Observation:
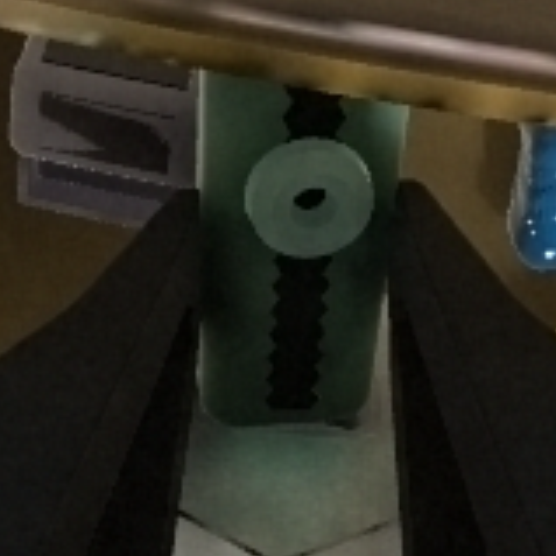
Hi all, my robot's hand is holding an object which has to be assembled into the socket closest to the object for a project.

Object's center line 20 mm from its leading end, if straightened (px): (291, 297)

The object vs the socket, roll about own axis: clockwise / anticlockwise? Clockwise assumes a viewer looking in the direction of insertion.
Anticlockwise

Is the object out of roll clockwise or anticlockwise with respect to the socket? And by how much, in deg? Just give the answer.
11° anticlockwise

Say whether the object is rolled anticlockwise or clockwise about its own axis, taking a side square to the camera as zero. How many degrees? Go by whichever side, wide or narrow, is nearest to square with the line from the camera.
12° anticlockwise
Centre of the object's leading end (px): (280, 403)
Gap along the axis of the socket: 0.3 mm

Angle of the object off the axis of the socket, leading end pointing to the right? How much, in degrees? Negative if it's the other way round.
+1
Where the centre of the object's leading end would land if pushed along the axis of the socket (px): (280, 405)
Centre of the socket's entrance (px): (284, 393)
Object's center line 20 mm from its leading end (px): (288, 296)

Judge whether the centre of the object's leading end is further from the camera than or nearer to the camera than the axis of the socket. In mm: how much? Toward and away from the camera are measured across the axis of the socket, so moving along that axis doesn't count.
2.8 mm nearer

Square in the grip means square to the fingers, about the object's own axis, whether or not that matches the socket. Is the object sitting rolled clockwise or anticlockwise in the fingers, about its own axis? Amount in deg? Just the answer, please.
11° anticlockwise
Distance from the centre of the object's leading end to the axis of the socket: 2.9 mm
